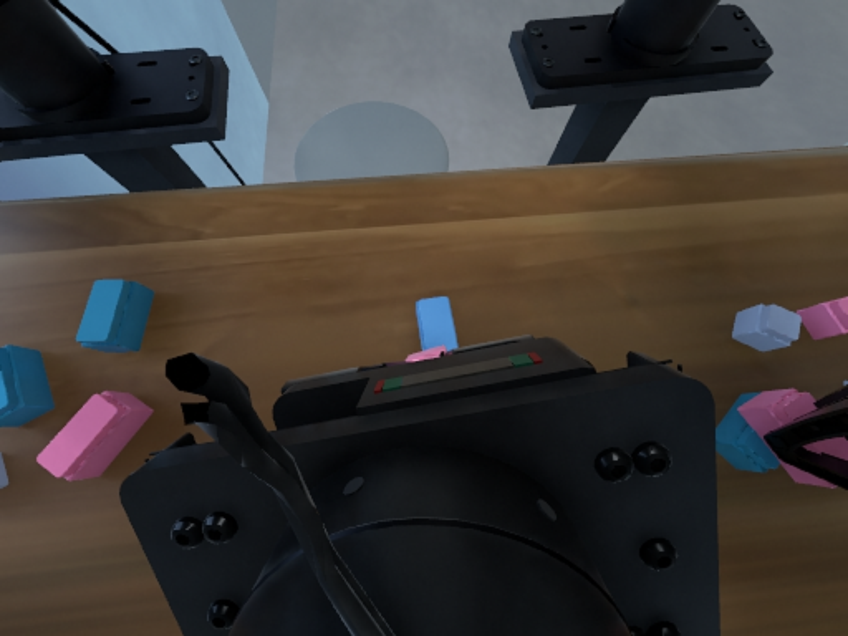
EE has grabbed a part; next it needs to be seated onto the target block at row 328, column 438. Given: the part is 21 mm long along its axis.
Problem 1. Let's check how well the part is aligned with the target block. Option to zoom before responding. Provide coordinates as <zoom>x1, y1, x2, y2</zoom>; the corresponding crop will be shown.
<zoom>270, 220, 540, 490</zoom>
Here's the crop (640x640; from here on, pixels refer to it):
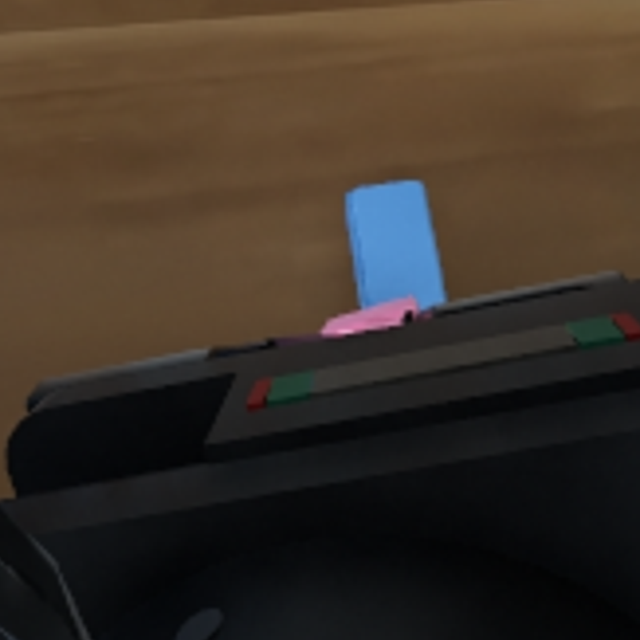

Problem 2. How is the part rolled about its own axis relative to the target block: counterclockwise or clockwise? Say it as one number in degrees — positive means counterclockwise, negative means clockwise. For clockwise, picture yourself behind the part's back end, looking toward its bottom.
8

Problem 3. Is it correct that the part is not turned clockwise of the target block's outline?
Yes

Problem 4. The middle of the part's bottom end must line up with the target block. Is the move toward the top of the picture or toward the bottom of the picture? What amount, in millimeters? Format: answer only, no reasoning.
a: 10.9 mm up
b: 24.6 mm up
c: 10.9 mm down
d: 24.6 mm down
b

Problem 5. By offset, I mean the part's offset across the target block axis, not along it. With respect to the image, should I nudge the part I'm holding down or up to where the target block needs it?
up

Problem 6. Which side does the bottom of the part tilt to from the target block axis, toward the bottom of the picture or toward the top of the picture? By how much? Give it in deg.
Unclear from this view: probably between 40° up and 3° up. A closer look or another angle would help.

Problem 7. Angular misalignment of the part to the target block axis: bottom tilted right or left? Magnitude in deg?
Unclear from this view: somewhere between 28° left and 9° right. I'd look again from closer, or from another side.
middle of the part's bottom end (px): [384, 351]
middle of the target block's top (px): [399, 255]
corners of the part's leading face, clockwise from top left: [326, 320], [414, 294], [442, 382], [353, 408]
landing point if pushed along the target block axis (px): [382, 359]
